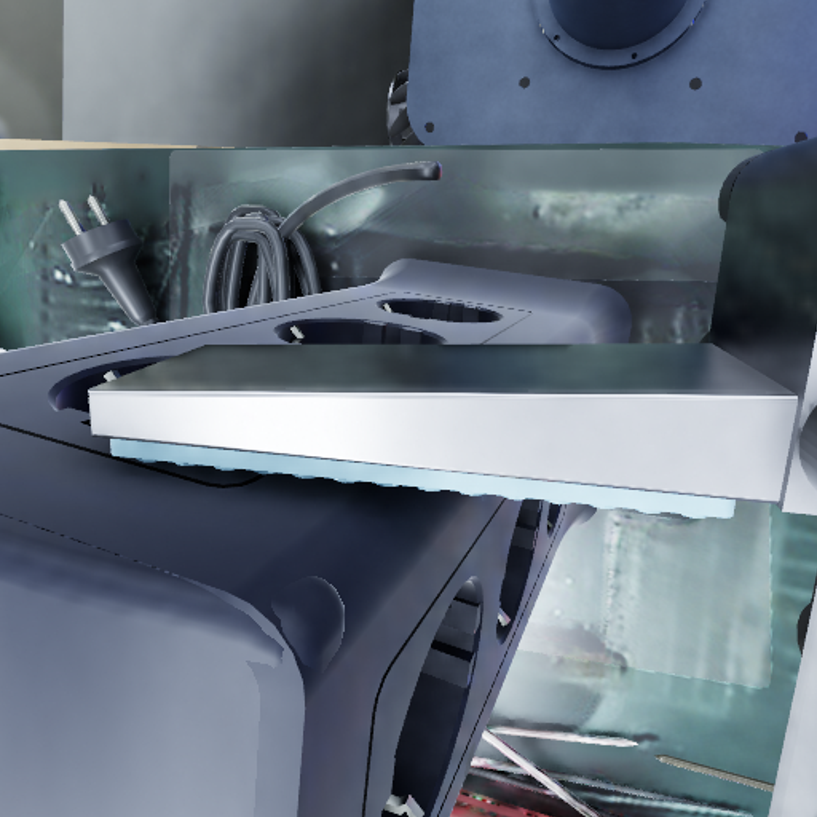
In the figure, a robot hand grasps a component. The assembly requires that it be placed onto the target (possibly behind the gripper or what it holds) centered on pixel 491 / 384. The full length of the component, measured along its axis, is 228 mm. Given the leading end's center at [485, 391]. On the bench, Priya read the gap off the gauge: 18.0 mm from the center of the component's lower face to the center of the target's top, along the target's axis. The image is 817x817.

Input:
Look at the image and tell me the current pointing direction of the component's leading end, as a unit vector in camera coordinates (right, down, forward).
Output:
[0.33, -0.17, 0.93]
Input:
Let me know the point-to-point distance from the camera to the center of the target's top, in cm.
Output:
27.3 cm
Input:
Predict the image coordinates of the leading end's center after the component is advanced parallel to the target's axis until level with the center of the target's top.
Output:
[493, 385]
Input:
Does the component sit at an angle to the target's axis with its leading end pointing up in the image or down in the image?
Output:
up
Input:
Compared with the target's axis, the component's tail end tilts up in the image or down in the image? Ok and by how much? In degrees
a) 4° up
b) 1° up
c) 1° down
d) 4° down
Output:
d
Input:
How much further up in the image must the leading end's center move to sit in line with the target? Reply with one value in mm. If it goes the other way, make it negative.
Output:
+0.3
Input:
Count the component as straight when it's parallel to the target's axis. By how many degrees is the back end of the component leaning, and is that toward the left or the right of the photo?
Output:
3°, toward the left.
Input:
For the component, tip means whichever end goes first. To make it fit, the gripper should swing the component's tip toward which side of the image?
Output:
Left
